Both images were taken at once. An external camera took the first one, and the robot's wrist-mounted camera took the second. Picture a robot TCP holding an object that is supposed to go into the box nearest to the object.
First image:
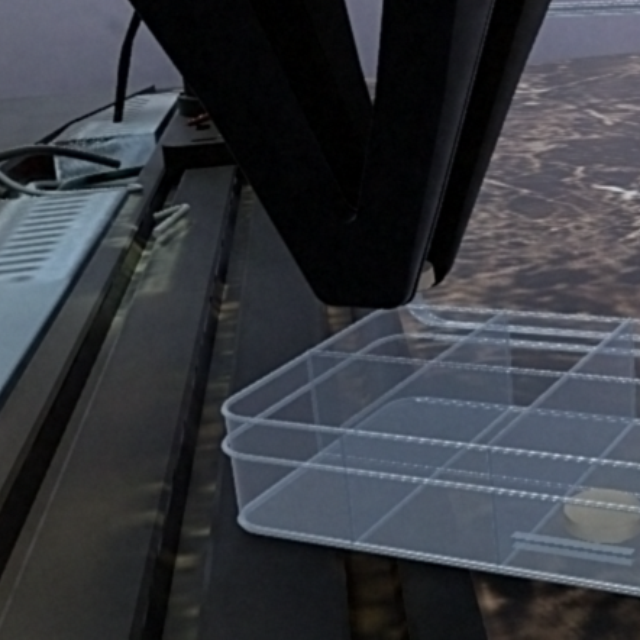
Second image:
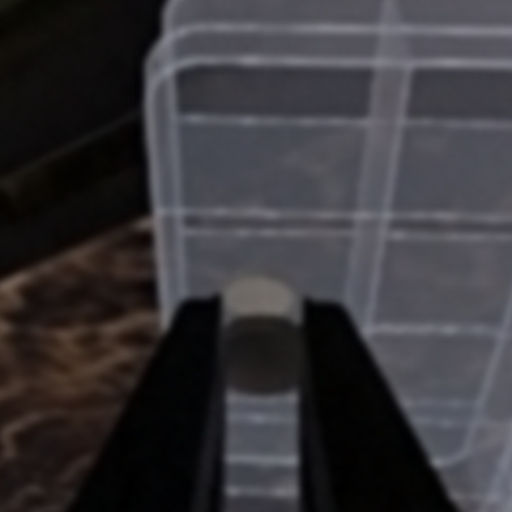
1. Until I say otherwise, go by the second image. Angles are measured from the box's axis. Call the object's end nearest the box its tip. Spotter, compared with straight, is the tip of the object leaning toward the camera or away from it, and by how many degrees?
Away from the camera, 4°
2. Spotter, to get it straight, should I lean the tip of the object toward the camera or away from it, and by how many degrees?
Toward the camera, 4°
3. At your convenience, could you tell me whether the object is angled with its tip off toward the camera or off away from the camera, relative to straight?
Away
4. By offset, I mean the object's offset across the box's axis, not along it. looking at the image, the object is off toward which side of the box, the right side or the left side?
the left side
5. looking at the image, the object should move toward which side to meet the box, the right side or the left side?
the right side
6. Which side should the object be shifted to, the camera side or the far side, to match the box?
The far side, 8.4 mm.
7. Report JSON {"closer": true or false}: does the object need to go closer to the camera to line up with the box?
{"closer": false}
